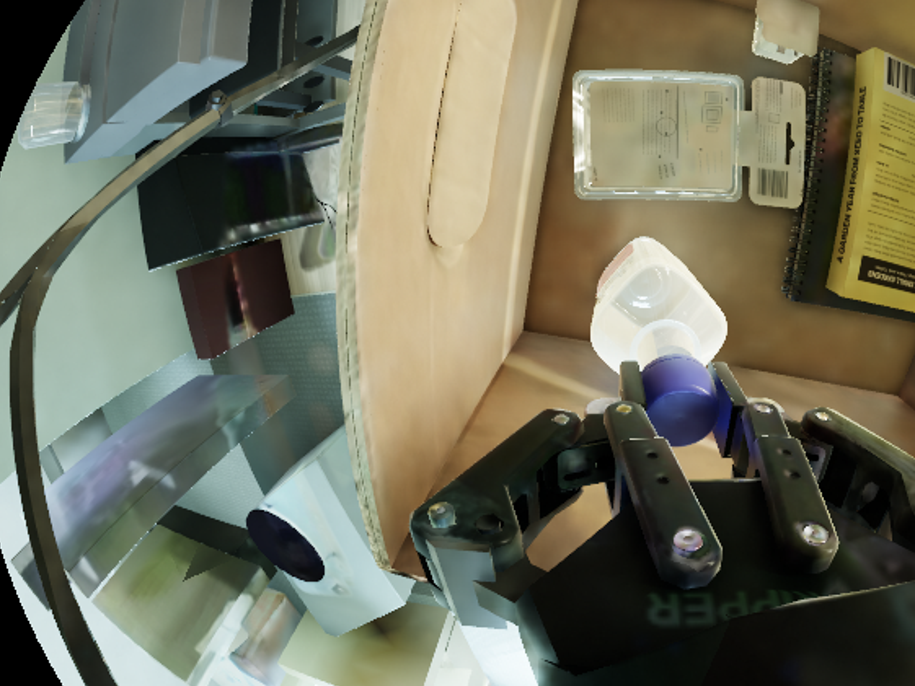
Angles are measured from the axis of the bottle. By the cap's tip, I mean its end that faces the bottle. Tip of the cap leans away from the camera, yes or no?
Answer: No
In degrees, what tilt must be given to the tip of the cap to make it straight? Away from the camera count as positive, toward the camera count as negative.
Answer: +8°
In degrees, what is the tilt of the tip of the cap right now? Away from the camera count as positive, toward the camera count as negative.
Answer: -8°
